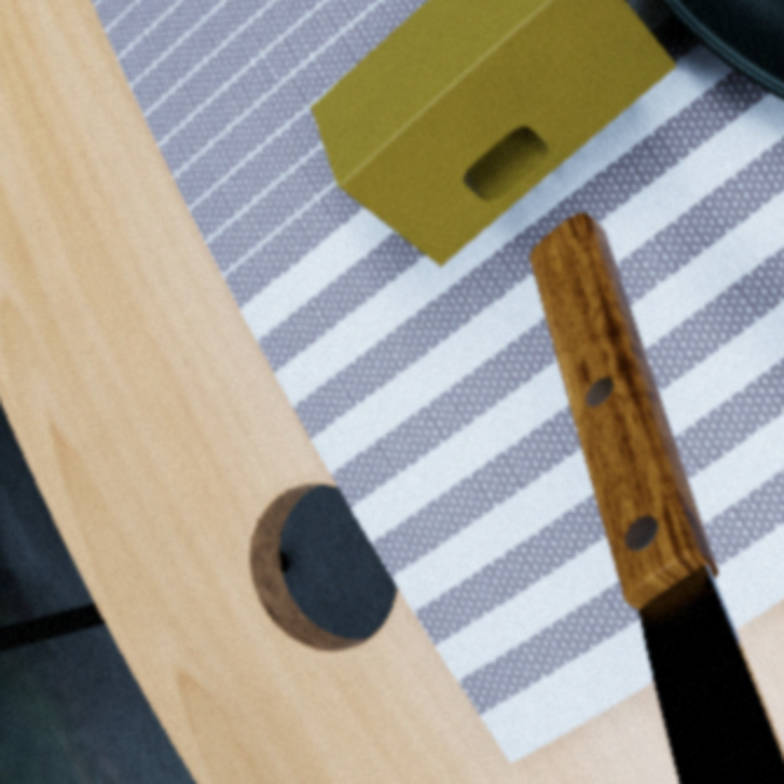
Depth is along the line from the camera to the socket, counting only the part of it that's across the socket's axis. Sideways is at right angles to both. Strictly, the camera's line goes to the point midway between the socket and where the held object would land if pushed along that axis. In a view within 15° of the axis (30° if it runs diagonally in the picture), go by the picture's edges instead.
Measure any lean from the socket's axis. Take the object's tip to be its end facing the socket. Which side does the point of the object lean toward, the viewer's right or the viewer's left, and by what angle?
The viewer's right, 7°
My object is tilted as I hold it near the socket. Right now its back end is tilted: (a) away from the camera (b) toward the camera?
b
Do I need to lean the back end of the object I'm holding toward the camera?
No.
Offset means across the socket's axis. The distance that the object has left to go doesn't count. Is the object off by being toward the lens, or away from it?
Away from the lens, 8.7 mm.
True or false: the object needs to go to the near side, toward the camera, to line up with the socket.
True
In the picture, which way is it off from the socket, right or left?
right
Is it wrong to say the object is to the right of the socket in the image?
No
